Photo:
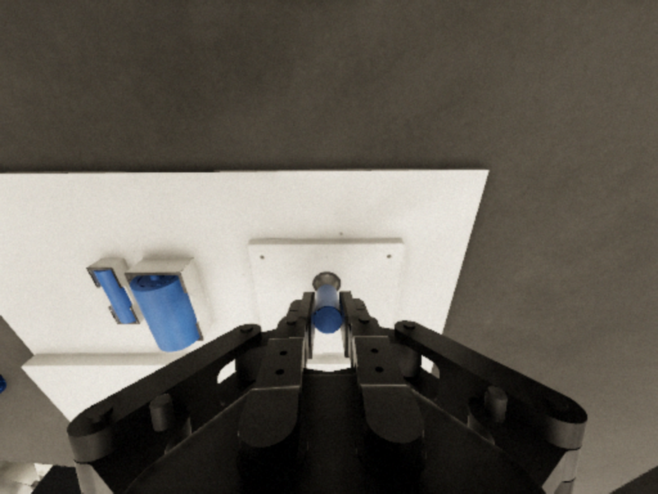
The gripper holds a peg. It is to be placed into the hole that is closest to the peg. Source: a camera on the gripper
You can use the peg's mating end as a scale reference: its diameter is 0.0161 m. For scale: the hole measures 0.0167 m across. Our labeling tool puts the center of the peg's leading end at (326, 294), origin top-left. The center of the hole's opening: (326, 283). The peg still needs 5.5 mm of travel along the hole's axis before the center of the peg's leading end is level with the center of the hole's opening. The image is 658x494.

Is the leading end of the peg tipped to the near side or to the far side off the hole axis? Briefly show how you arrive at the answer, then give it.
If it were straight, the peg would be seen about 39° from end-on
It's seen about 16° from end-on
Its rear end leans 39 - 16 = 23° to the near side, so its leading end points to the far side
So: Far side
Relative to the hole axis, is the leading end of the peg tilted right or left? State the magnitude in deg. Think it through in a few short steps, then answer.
Leading end at (326, 294)
50 mm back along its center line: (327, 320)
If it were straight, that would be at (326, 350)
The difference has a component of 0.7 px right
At about 1.8 px/mm, that's 0.7 / 1.8 = 0.4 mm
Its rear end leans asin(0.4 / 50) = 0° that way
So: 0°
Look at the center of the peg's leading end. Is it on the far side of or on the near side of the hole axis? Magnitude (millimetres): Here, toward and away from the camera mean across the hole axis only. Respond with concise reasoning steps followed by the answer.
Leading end at (326, 294), hole at (326, 283)
Gap along the axis ≈ 5.5 mm
Pushed straight in, it lands at (326, 289)
Its miss has a component of 6.0 px to the far side
Scale that way ≈ 1.06 px/mm
Offset = 6.0 / 1.06 = 5.7 mm
So: Far side, 5.7 mm
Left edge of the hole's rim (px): (315, 283)
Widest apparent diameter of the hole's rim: 22 px
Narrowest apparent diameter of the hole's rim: 18 px
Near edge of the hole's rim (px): (326, 274)
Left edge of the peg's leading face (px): (316, 294)
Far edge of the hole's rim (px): (326, 292)
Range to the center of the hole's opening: 18.9 cm
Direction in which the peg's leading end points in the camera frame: [-0.01, -0.09, 1.00]
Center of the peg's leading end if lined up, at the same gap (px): (326, 288)
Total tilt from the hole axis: 23°
